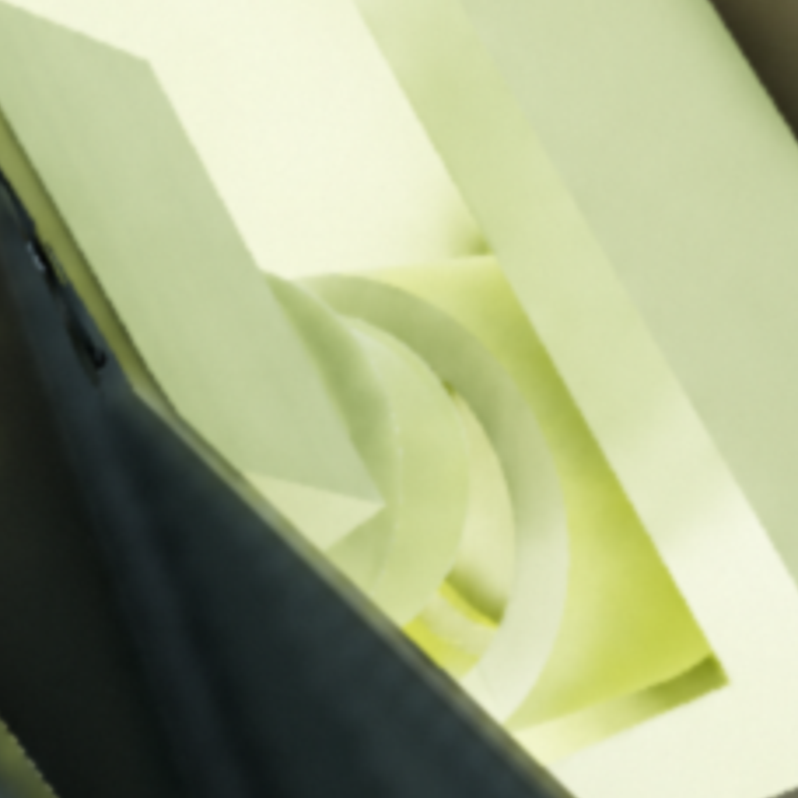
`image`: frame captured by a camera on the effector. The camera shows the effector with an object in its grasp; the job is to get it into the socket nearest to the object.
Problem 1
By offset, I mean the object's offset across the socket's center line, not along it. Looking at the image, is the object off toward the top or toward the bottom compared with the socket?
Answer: It's off toward the top of the image.
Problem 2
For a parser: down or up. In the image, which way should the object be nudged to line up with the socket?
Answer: down
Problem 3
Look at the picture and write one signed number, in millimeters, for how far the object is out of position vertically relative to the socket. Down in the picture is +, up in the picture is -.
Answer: -2 mm
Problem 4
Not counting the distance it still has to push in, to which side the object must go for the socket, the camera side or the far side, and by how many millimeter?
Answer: To the far side, 4 mm.
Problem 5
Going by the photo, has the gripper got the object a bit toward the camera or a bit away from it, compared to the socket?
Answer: A bit toward the camera, 4 mm.
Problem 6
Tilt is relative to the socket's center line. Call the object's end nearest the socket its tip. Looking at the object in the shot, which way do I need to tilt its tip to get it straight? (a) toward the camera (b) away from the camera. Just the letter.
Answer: a
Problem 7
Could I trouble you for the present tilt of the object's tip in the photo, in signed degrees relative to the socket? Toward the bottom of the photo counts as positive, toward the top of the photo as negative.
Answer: +15°
